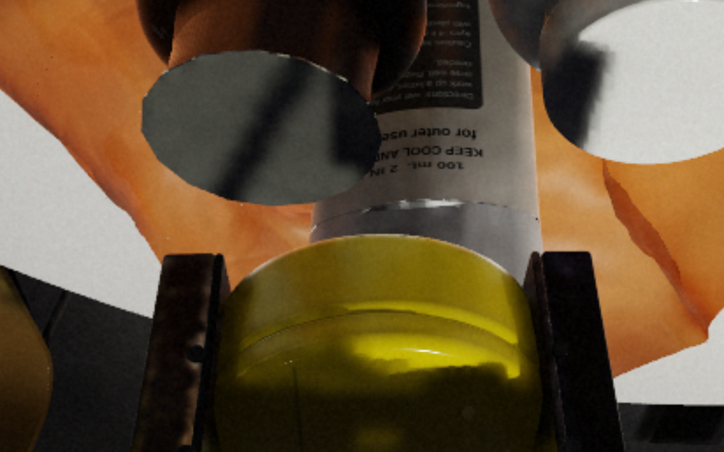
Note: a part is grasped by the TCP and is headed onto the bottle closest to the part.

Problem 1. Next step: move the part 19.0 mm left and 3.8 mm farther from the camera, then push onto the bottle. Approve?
Not yet. Swing the part's tail end 2.6° left and 4.4° farther from the camera, pivoting on its leading end. Then make that move, and guide it straight on.

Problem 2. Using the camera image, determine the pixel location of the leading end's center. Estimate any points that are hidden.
(377, 330)

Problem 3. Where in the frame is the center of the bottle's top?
(262, 135)

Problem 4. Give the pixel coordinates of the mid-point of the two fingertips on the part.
(377, 282)

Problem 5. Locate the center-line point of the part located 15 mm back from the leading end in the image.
(379, 441)

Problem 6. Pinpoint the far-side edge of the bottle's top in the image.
(260, 205)

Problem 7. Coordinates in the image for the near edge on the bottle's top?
(264, 51)

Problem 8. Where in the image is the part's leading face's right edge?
(527, 336)

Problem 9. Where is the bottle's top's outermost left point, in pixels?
(139, 123)

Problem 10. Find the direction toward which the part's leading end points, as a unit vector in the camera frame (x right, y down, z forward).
[-0.05, -0.69, 0.72]

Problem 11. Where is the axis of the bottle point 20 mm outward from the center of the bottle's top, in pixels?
(243, 245)

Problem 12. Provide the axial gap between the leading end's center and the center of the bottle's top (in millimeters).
33.3 mm

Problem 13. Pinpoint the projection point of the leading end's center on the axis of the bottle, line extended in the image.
(229, 332)

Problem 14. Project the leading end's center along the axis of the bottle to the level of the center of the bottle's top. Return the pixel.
(387, 132)

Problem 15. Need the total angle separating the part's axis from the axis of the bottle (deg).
5.1°
